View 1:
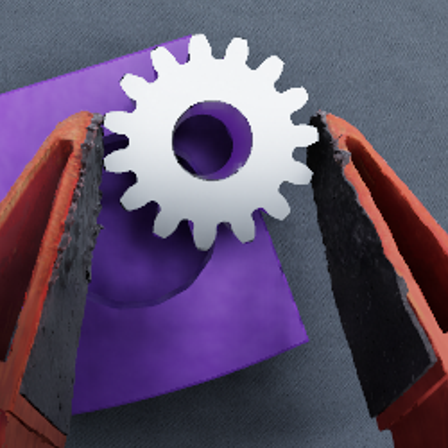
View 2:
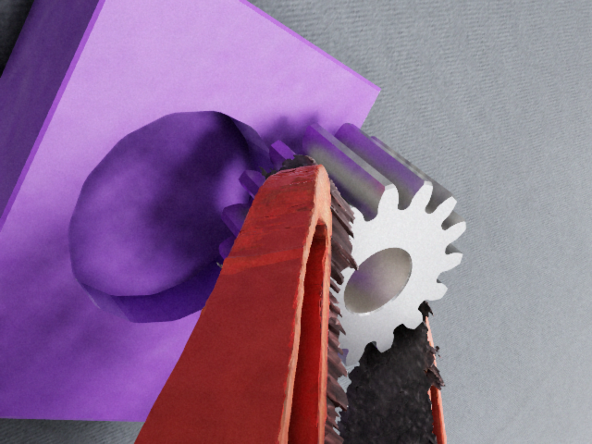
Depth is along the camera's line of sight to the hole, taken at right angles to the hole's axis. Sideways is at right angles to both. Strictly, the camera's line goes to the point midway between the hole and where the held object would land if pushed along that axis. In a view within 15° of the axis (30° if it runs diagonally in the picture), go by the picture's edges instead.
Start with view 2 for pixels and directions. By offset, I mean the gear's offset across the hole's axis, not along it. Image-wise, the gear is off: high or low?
High
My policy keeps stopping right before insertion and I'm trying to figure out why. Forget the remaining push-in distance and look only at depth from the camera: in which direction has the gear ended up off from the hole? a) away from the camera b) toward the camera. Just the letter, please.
a
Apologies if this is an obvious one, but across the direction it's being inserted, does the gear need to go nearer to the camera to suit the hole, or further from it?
nearer
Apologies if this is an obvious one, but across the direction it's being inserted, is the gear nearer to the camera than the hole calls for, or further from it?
further
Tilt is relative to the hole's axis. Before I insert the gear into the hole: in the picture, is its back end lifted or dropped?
Dropped
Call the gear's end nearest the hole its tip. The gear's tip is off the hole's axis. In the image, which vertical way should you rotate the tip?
Down
